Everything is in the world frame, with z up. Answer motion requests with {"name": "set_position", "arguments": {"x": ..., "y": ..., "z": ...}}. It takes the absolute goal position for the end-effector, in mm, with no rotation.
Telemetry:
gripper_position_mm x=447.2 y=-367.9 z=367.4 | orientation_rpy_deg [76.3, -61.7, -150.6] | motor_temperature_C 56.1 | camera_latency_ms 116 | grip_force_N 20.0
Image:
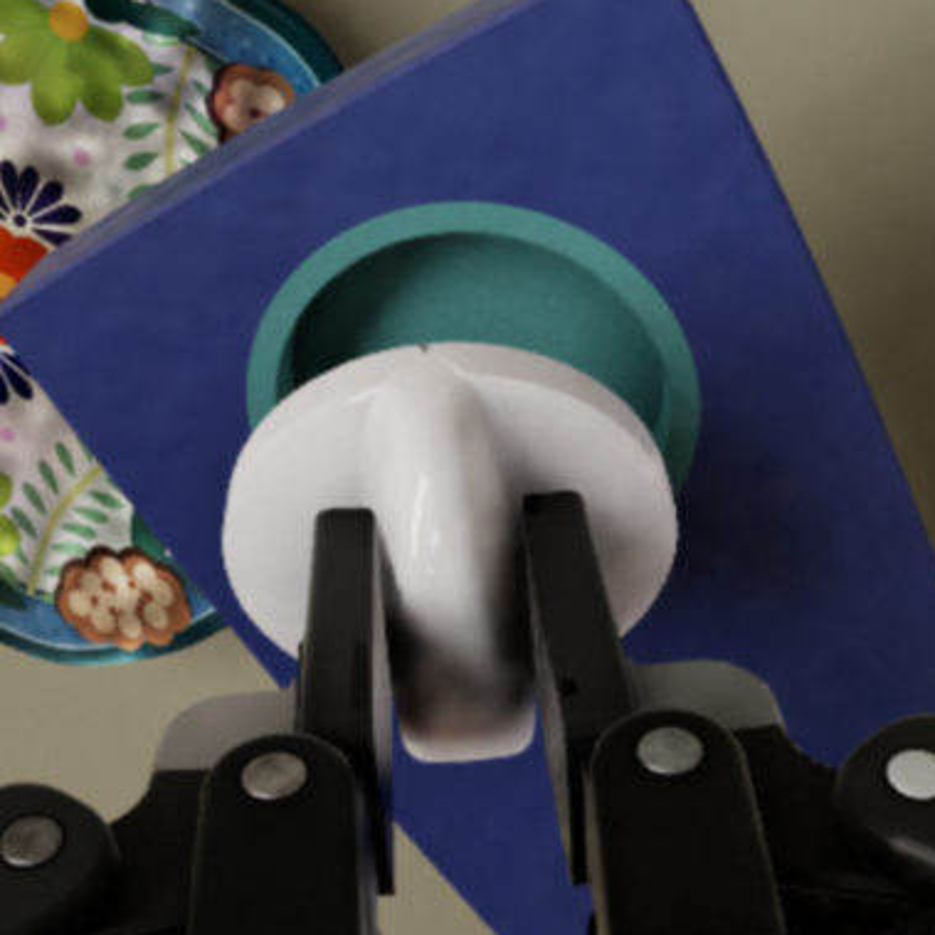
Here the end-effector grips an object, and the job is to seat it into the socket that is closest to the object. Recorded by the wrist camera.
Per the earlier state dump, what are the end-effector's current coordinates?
x=447.2 y=-367.9 z=367.4
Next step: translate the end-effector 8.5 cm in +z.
{"name": "set_position", "arguments": {"x": 447.2, "y": -367.9, "z": 452.4}}
